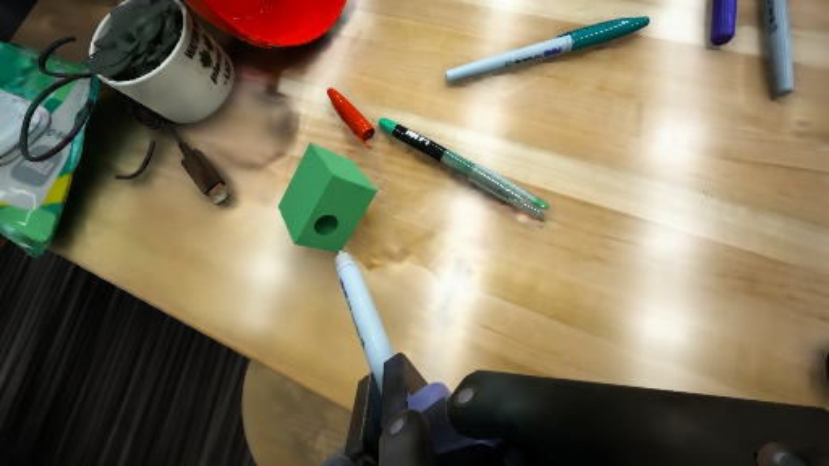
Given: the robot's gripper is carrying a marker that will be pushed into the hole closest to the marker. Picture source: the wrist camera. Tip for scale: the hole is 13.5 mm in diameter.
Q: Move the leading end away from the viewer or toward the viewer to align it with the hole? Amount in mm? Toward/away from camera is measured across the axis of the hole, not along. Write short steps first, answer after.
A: Leading end at (339, 250), hole at (326, 225)
Gap along the axis ≈ 21.0 mm
Pushed straight in, it lands at (327, 228)
Its miss has a component of 2.9 px away from the viewer
Scale that way ≈ 1.39 px/mm
Offset = 2.9 / 1.39 = 2.1 mm
Answer: 2.1 mm toward

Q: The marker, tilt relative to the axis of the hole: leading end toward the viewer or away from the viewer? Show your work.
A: If it were straight, the marker would be seen about 44° from end-on
It's seen about 41° from end-on
Its back end leans 44 - 41 = 3° toward the viewer, so its leading end points away from the viewer
Answer: Away

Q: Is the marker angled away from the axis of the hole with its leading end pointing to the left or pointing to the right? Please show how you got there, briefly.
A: Leading end at (339, 250)
50 mm back along its center line: (368, 324)
If it were straight, that would be at (380, 322)
The difference has a component of 11.3 px to the left
At about 2.46 px/mm, that's 11.3 / 2.46 = 4.6 mm
Its back end leans asin(4.6 / 50) = 5° that way, so its leading end points to the right
Answer: Right
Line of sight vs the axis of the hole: 40°
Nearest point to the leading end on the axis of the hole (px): (339, 247)
